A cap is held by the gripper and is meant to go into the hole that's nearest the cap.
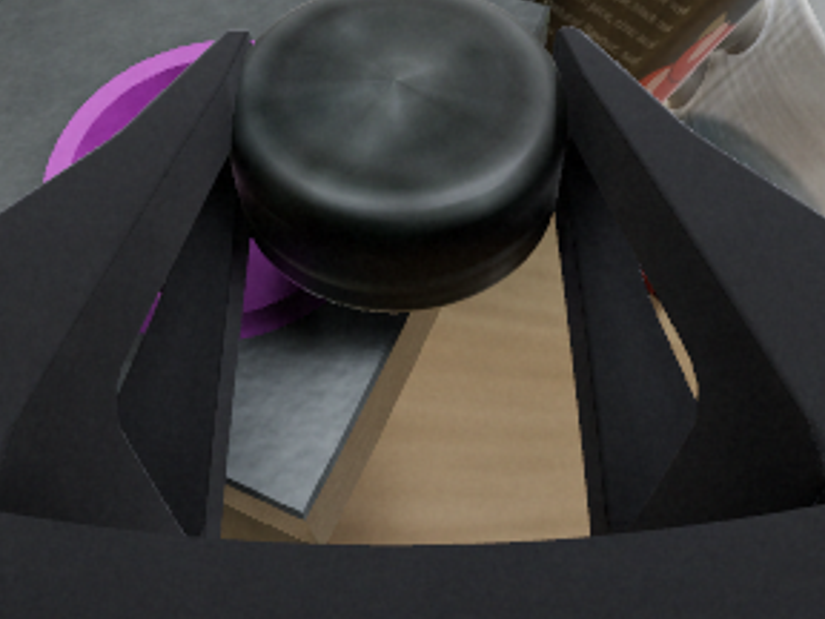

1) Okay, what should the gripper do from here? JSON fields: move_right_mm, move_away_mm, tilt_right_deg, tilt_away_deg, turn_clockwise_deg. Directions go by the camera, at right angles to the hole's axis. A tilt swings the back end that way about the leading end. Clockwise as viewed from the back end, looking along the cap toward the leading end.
{"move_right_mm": -25.1, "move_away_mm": 13.5, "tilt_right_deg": -2, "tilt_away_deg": -5, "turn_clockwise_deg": 0}

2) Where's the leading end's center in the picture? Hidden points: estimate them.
(397, 176)

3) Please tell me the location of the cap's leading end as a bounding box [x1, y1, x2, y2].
[238, 64, 556, 314]

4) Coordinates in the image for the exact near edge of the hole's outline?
(234, 314)

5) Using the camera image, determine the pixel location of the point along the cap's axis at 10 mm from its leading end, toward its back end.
(396, 126)

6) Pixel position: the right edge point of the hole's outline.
(366, 145)

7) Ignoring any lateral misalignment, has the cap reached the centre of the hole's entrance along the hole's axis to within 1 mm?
No

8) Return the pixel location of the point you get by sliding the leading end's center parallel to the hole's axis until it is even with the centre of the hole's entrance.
(400, 218)
